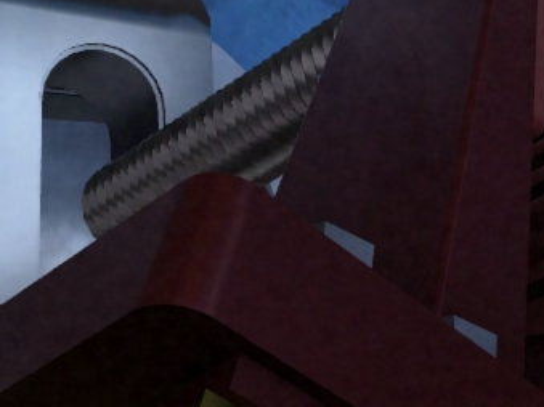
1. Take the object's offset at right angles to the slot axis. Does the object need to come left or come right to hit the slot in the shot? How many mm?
Left, 3.0 mm
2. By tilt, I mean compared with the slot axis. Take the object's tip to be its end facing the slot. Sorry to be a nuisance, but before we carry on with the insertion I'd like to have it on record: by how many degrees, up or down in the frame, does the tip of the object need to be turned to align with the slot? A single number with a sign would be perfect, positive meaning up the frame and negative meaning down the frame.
+7°
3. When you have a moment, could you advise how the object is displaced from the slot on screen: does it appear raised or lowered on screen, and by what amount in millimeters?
Lowered, 1.9 mm
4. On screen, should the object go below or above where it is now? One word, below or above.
above
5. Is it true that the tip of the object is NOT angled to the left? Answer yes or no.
no
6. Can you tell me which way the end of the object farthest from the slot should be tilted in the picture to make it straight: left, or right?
Left
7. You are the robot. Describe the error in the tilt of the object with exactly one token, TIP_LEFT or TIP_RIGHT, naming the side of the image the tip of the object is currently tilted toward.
TIP_LEFT
